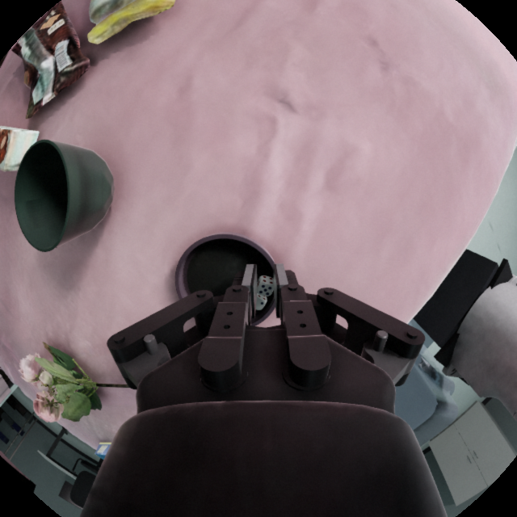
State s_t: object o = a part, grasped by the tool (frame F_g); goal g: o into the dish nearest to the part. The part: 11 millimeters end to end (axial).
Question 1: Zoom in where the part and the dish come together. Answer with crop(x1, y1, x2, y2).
crop(120, 160, 380, 420)
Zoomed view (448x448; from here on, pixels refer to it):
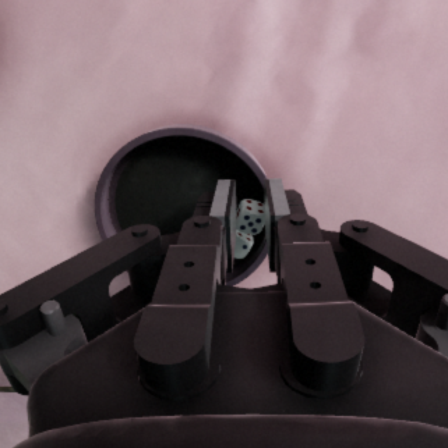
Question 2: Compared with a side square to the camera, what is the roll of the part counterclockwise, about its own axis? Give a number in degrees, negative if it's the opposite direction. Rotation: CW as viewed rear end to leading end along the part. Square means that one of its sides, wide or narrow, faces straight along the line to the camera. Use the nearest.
-19.1
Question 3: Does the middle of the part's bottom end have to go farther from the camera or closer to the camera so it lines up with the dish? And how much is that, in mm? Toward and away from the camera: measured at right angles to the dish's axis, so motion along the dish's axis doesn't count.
12.2 mm farther
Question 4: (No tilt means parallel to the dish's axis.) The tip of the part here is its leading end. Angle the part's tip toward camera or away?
away
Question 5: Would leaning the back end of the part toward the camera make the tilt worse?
No
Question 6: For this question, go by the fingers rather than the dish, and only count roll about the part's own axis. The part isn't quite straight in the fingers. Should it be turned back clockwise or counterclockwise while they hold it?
It should be turned back counterclockwise, 19.9 degrees.
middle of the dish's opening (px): (182, 220)
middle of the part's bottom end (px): (250, 209)
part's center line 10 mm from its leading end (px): (250, 223)
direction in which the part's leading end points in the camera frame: [0.02, -0.45, 0.89]
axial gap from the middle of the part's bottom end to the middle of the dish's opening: 3.6 mm
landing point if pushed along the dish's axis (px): (250, 206)
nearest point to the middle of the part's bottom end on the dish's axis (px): (181, 223)
